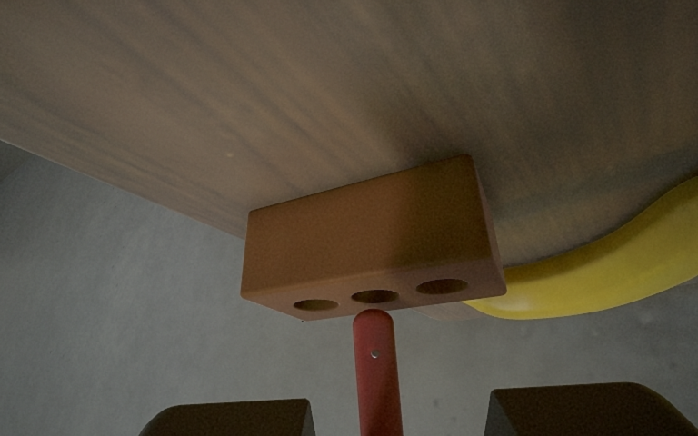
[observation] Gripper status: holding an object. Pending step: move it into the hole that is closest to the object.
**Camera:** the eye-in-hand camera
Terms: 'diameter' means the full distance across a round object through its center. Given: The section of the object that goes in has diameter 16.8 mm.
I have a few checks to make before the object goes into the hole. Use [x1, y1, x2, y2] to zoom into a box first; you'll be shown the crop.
[290, 246, 480, 436]
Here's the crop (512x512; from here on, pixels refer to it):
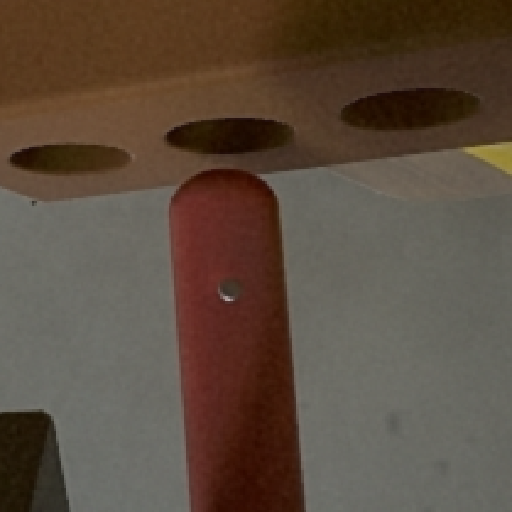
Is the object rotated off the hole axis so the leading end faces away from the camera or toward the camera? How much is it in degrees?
Away, 1 deg
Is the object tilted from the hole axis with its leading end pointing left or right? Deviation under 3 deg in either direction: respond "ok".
ok
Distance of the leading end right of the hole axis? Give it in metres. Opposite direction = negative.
-0.002
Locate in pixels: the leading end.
(221, 172)
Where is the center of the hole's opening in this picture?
(230, 136)
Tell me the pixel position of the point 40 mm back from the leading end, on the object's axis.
(243, 464)
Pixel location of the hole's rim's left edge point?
(165, 139)
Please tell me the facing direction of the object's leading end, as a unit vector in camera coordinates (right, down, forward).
[-0.05, -0.88, 0.47]
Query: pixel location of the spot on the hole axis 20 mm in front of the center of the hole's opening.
(239, 271)
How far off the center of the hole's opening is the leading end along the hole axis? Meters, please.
0.005 m
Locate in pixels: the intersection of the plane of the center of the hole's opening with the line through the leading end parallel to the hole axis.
(218, 139)
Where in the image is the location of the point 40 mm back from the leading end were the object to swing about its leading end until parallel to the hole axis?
(239, 464)
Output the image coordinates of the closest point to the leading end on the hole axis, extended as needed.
(232, 169)
